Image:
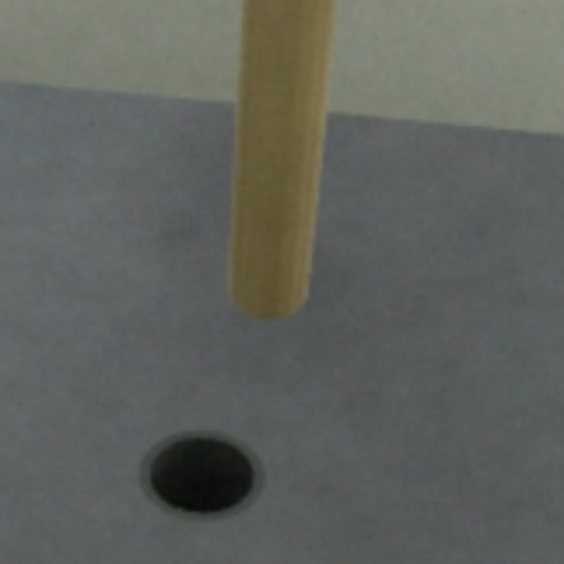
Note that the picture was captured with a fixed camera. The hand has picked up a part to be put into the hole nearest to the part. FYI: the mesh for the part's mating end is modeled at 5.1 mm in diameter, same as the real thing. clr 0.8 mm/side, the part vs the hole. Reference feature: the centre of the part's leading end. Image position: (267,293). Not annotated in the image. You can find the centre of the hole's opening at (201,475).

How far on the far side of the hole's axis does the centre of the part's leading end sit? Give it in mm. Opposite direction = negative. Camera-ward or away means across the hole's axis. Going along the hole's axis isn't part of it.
6.5
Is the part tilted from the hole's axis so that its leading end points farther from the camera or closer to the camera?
Farther
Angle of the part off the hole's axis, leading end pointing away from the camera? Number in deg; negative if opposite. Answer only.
12
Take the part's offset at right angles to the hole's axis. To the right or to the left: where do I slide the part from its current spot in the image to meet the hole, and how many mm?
To the left, 3.6 mm
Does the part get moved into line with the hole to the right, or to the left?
left
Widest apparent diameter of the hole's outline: 104 px
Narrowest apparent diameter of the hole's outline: 75 px
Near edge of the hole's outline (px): (199,513)
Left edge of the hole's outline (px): (149,472)
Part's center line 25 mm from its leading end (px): (288,21)
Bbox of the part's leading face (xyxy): [226, 260, 307, 327]
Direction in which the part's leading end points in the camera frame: [-0.06, 0.47, 0.88]
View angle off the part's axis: 36°
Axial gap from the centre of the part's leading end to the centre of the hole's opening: 9.6 mm
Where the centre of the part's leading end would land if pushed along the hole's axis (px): (261,405)
